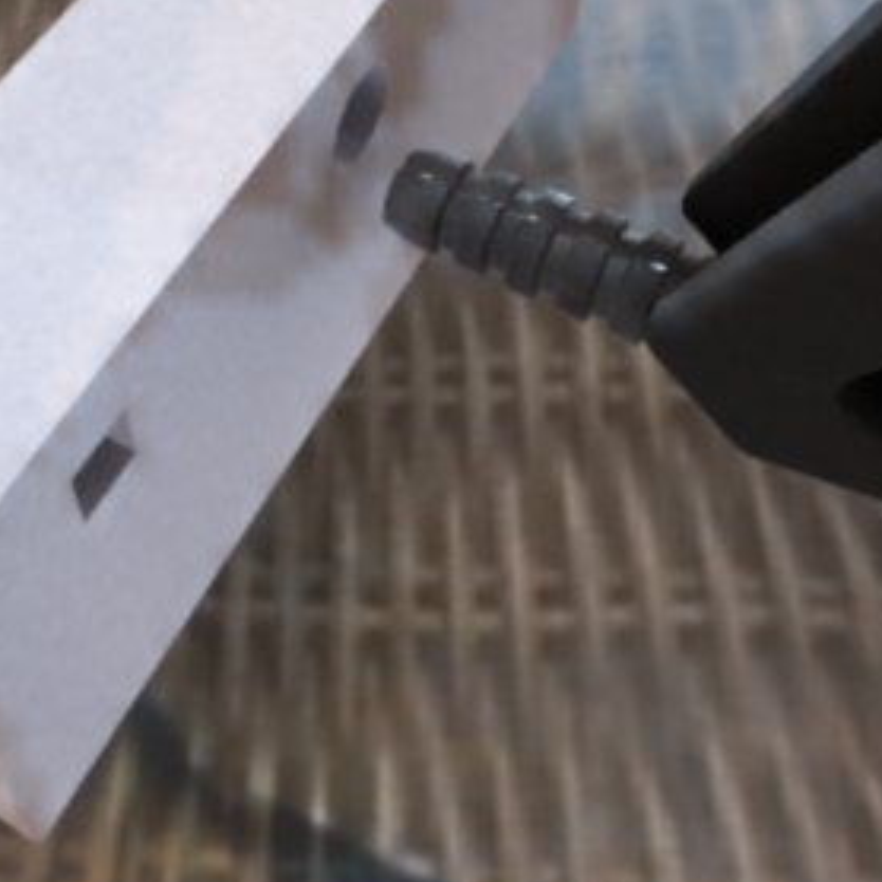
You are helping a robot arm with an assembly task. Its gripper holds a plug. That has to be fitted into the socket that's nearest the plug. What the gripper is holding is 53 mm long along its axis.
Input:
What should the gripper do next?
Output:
Shift the plug 4.5 mm up in the image. Then slide it straight in.
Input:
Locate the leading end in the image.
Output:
[398, 186]
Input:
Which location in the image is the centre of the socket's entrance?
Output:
[361, 116]
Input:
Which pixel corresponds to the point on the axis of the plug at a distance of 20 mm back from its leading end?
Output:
[617, 275]
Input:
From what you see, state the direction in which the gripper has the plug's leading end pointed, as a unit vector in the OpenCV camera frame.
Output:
[-0.84, -0.38, 0.39]
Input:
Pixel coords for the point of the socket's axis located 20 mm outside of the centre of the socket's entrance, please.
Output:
[574, 202]
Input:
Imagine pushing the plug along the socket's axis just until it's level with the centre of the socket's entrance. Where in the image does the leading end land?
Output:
[342, 162]
